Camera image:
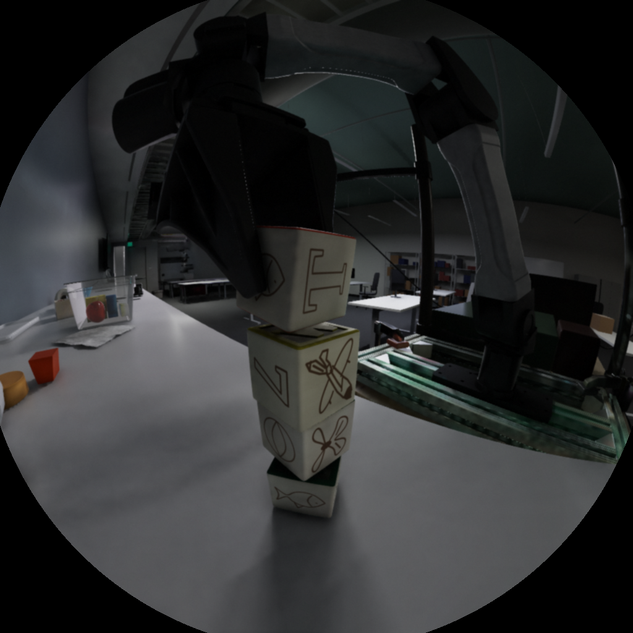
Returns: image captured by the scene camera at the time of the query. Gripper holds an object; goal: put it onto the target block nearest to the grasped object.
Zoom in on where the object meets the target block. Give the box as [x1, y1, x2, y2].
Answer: [200, 140, 450, 390]
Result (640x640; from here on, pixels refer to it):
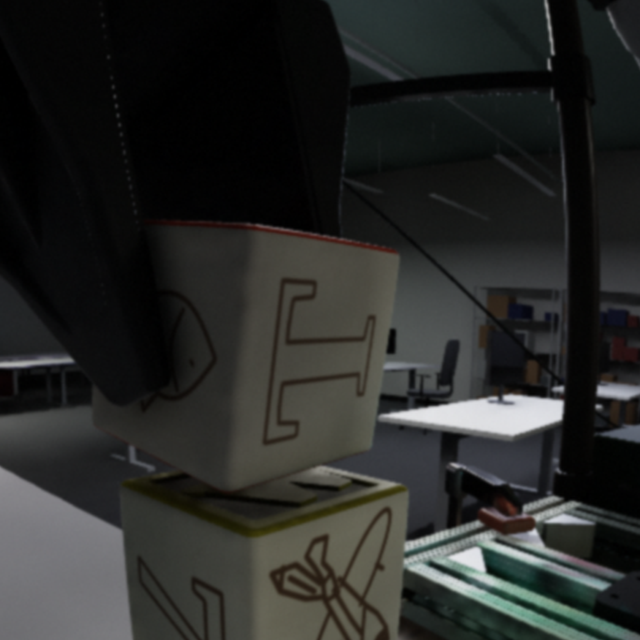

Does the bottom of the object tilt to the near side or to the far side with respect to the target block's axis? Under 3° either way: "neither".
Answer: Far side

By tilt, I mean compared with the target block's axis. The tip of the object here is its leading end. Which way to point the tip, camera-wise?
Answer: Toward the camera.

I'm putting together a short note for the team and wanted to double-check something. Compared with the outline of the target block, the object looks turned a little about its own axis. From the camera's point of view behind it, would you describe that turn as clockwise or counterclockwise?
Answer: Counterclockwise

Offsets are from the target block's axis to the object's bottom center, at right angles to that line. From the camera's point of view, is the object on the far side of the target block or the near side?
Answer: The far side

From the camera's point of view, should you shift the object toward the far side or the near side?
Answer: The near side

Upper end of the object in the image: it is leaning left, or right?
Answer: right
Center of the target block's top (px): x=262, y=482
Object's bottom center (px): x=231, y=439
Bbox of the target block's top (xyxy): [115, 451, 413, 534]
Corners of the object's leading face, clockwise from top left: x=88, y=426, x=233, y=402, x=373, y=452, x=227, y=499
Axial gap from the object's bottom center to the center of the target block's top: 5.0 mm
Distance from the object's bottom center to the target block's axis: 7.4 mm
